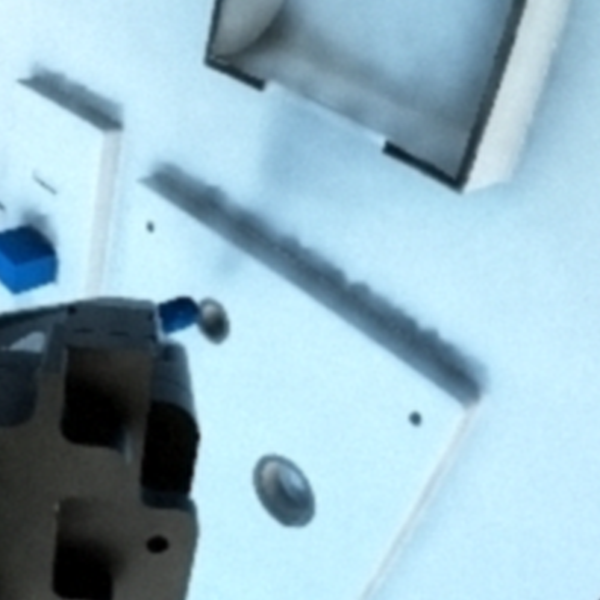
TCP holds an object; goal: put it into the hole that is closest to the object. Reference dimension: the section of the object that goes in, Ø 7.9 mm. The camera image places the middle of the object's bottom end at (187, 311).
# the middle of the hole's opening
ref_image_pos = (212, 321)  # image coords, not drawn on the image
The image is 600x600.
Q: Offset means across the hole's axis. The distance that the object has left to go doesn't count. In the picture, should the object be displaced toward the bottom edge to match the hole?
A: Yes
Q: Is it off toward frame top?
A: Yes
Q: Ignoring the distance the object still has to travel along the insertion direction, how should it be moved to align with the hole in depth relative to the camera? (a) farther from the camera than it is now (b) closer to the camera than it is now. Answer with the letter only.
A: a
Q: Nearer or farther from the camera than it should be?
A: nearer
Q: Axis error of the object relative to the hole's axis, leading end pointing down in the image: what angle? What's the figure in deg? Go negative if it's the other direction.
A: 1
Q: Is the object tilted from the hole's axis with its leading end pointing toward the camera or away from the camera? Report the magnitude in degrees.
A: Can't tell exactly from this view: probably between 5 deg away and 36 deg away. I'd look again from closer, or from another side.
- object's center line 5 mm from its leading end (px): (174, 315)
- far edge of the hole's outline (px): (202, 325)
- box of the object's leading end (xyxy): [175, 295, 199, 326]
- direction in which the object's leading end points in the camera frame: [0.67, -0.25, 0.69]
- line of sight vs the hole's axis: 50 deg
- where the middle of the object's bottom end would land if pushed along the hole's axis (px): (218, 299)
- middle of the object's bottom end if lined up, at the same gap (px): (181, 333)
